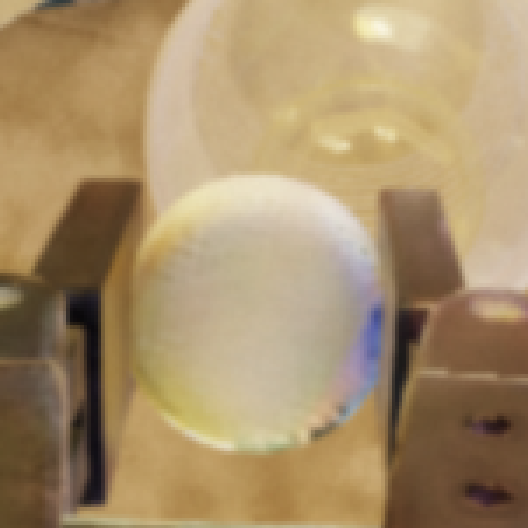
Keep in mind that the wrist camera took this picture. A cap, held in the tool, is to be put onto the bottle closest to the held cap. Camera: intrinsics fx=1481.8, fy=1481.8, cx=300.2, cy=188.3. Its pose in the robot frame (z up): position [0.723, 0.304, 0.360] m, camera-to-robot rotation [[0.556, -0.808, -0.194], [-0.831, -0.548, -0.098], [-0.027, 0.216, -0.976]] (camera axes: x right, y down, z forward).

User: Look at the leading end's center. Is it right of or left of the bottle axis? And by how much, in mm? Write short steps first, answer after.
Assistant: Leading end at [258, 300], bottle at [368, 214]
Gap along the axis ≈ 10.9 mm
Pushed straight on, it lands at [263, 274]
Its miss has a component of 104.4 px left
Scale that way ≈ 8.43 px/mm
Offset = 104.4 / 8.43 = 12.4 mm
Final answer: 12.4 mm left

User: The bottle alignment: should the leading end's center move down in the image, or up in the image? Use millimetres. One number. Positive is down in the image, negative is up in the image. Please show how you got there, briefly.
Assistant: Leading end at [258, 300], bottle at [368, 214]
Gap along the axis ≈ 10.9 mm
Pushed straight on, it lands at [263, 274]
Its miss has a component of 60.5 px down in the image
Scale that way ≈ 8.16 px/mm
Offset = 60.5 / 8.16 = 7.4 mm
Final answer: -7.4

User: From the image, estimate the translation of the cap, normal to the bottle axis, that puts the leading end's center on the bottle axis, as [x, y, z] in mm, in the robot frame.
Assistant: [13.1, -6.2, 0.0]

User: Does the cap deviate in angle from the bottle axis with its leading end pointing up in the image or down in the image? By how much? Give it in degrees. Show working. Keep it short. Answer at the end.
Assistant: Leading end at [258, 300]
10 mm back along its center line: [256, 329]
If it were straight, that would be at [253, 328]
The difference has a component of 0.9 px down in the image
At about 9.06 px/mm, that's 0.9 / 9.06 = 0.1 mm
Its rear end leans asin(0.1 / 10) = 1° that way, so its leading end points up in the image
Final answer: 1° up

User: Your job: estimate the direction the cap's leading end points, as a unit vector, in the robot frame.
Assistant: [-0.01, 0.03, -1.00]

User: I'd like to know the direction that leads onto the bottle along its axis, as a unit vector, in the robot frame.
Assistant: [0.00, 0.00, -1.00]

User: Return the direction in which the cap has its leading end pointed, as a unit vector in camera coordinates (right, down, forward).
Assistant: [0.00, -0.23, 0.97]

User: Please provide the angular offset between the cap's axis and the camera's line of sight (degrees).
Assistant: 17

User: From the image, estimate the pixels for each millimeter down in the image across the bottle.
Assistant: 8.2

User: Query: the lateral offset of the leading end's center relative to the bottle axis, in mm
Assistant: 14.4
